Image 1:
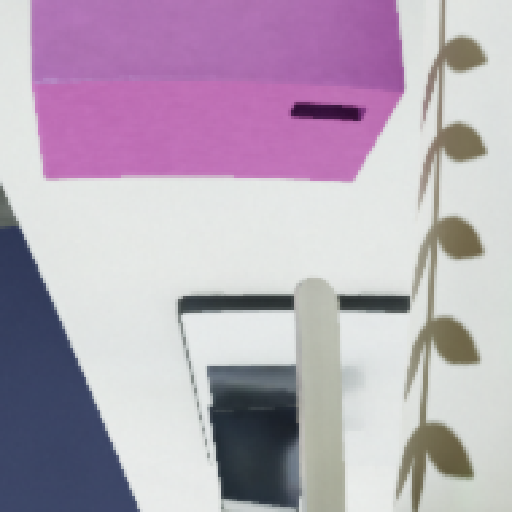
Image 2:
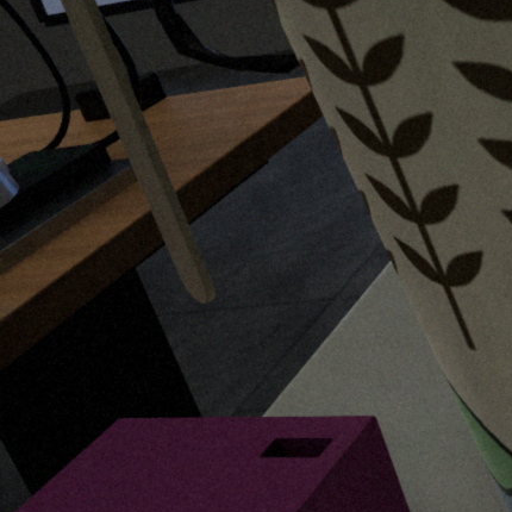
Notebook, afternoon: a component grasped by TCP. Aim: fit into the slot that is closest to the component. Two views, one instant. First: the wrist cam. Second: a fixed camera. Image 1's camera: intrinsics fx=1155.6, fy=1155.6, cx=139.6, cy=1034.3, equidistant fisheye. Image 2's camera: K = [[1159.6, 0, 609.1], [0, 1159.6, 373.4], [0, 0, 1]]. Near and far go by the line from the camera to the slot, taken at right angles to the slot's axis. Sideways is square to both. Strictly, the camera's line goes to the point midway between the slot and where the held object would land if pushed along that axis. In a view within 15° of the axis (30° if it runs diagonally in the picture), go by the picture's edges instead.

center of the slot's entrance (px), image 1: (328, 111)
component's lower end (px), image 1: (315, 277)
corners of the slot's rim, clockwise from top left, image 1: (294, 102), (368, 107), (361, 121), (288, 117)
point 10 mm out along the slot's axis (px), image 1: (332, 172)
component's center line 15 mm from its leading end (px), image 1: (319, 379)
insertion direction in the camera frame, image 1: [-0.03, -0.95, -0.32]
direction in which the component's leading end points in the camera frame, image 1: [-0.03, -0.94, -0.33]
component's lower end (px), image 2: (205, 301)
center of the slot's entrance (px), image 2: (296, 447)
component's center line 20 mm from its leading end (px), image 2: (145, 159)
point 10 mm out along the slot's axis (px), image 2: (272, 389)
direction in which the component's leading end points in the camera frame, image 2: [0.20, 0.85, 0.49]
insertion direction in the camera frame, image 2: [0.20, 0.85, 0.49]
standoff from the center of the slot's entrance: 25.5 mm
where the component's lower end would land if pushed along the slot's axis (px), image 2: (271, 458)
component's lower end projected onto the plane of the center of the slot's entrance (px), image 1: (305, 118)
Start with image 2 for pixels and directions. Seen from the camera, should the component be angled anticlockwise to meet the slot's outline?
Yes
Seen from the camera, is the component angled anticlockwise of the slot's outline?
No
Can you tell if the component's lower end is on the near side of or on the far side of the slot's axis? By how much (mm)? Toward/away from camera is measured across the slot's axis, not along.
0.1 mm to the near side
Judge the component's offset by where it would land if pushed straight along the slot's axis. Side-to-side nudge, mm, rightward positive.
3.7 mm
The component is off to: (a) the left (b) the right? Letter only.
a
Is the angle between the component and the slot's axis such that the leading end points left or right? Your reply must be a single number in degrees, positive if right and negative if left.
0
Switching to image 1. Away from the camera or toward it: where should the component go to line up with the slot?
Toward it
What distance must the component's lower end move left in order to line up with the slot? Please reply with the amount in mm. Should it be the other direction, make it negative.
-3.2
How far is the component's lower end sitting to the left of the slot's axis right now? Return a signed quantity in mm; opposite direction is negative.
3.2
